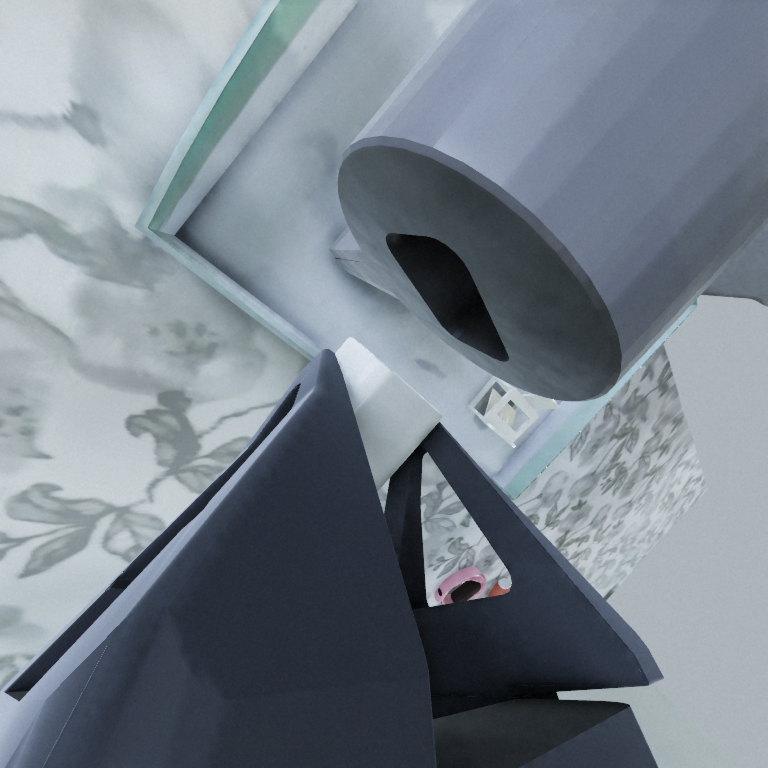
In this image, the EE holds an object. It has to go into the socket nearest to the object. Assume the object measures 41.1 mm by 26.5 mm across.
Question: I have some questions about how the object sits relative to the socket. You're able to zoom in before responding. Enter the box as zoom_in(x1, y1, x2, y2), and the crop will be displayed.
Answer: zoom_in(260, 110, 600, 450)
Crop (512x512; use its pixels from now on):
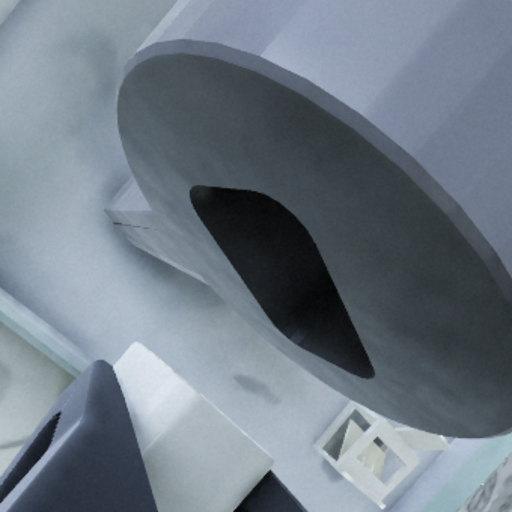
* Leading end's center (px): (209, 402)
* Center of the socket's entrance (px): (285, 292)
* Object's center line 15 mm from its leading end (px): (167, 451)
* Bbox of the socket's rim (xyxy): [189, 185, 373, 378]
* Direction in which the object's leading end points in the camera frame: [0.65, -0.76, -0.04]
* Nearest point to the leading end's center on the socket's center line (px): (198, 391)
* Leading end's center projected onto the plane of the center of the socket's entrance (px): (274, 328)
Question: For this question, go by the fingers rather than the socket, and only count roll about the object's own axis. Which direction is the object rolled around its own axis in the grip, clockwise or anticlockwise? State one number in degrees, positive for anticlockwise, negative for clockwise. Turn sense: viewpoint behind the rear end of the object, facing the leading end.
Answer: -9
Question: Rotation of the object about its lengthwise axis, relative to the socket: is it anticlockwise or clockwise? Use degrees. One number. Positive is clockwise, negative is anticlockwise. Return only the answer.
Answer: -3
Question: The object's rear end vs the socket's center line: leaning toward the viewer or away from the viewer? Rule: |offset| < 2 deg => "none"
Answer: none
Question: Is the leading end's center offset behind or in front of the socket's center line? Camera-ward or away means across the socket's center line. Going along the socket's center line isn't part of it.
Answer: Behind
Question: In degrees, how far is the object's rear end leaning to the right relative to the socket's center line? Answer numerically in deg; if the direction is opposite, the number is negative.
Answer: 1
